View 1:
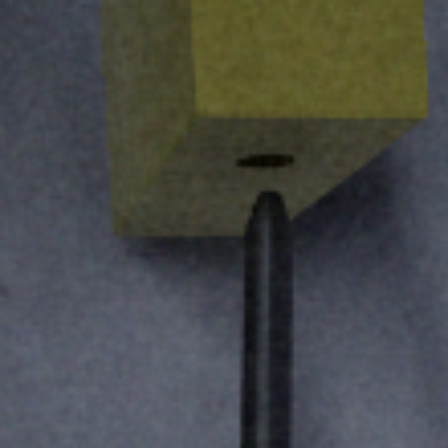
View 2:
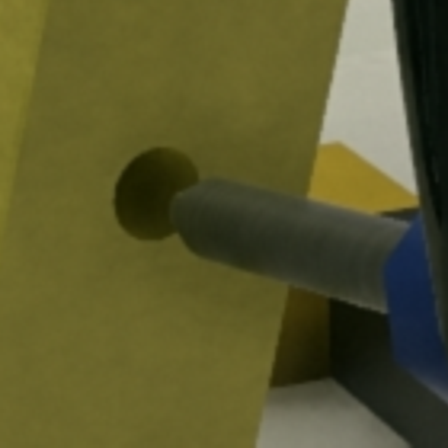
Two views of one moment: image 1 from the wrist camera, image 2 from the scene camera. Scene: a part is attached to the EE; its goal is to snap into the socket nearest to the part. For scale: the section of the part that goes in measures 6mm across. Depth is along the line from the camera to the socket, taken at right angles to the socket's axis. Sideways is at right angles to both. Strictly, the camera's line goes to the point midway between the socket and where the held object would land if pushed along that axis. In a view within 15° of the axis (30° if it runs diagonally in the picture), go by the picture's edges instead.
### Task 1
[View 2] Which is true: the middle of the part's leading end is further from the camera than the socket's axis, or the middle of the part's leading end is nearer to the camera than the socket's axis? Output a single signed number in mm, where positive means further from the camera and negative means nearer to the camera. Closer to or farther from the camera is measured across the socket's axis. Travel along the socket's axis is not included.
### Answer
0
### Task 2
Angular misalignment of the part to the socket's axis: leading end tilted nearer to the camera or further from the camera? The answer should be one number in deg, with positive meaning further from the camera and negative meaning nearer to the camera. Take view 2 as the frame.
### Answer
10
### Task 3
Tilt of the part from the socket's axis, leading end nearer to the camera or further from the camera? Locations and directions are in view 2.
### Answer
Further
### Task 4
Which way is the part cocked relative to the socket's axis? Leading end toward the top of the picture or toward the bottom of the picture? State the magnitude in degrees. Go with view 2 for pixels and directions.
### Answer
Down, 7°
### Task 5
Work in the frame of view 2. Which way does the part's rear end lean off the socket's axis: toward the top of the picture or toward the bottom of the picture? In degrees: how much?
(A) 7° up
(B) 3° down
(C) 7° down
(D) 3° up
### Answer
A
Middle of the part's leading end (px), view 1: (269, 193)
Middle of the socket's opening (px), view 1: (265, 161)
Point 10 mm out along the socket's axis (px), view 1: (270, 244)
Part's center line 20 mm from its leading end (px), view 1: (267, 352)
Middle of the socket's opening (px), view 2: (156, 194)
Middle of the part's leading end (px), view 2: (186, 210)
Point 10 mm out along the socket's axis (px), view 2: (226, 235)
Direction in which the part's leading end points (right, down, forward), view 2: [-0.31, -0.03, 0.95]
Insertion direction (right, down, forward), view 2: [-0.39, -0.21, 0.90]
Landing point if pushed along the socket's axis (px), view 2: (159, 195)
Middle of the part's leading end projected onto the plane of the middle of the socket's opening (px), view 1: (267, 162)
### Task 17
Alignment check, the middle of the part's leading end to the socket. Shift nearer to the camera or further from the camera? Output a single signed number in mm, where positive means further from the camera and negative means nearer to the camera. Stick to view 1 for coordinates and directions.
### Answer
0
